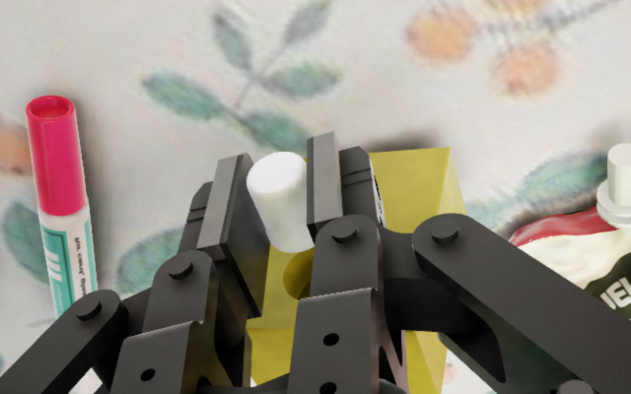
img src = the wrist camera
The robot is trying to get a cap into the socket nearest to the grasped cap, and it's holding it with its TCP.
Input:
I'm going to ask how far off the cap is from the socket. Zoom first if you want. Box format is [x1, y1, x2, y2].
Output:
[160, 114, 440, 394]
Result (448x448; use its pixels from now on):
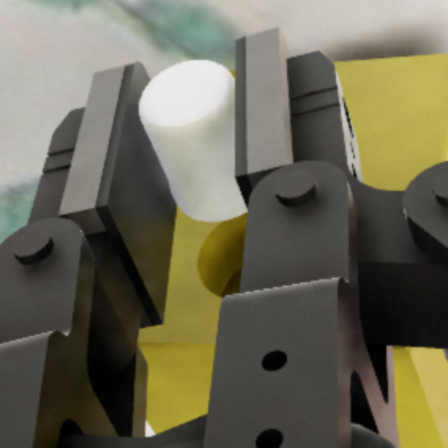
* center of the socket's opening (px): (256, 250)
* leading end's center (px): (225, 180)
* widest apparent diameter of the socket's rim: 127 px
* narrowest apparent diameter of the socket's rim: 89 px
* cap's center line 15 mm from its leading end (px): (194, 113)
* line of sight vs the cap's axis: 45.8°
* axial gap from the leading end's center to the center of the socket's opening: 20.2 mm
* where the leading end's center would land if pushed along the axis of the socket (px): (263, 264)

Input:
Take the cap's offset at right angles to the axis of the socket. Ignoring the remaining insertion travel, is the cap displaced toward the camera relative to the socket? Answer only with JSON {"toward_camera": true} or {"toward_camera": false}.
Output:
{"toward_camera": true}

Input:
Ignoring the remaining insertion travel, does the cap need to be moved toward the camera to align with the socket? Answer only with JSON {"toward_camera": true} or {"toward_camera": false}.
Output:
{"toward_camera": false}

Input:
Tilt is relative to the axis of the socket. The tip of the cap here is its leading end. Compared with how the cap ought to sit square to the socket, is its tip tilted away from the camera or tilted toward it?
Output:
Away from the camera

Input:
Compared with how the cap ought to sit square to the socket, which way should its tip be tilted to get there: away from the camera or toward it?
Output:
Toward it
